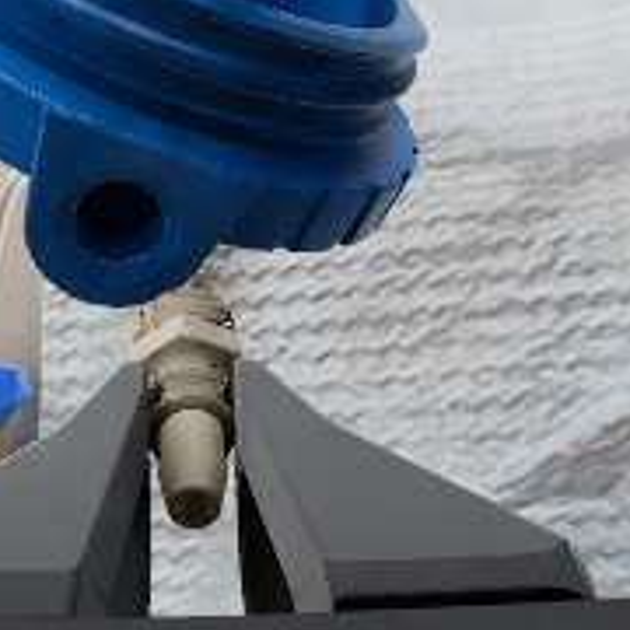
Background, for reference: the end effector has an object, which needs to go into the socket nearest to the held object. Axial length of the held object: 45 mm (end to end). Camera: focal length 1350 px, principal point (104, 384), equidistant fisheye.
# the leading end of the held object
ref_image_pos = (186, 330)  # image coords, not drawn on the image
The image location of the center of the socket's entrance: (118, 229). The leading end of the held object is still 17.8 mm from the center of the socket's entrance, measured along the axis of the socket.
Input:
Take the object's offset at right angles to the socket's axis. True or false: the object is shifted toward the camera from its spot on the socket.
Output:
False
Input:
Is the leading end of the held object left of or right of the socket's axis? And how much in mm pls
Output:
Right, 8.9 mm
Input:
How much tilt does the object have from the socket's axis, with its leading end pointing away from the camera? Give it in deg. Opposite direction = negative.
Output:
8
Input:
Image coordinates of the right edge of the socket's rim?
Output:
(177, 225)
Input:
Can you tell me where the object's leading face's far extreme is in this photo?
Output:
(188, 373)
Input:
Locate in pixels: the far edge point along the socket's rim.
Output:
(122, 279)
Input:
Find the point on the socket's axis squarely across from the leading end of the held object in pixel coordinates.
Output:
(119, 293)
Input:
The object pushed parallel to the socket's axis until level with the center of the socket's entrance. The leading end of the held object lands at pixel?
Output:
(180, 264)
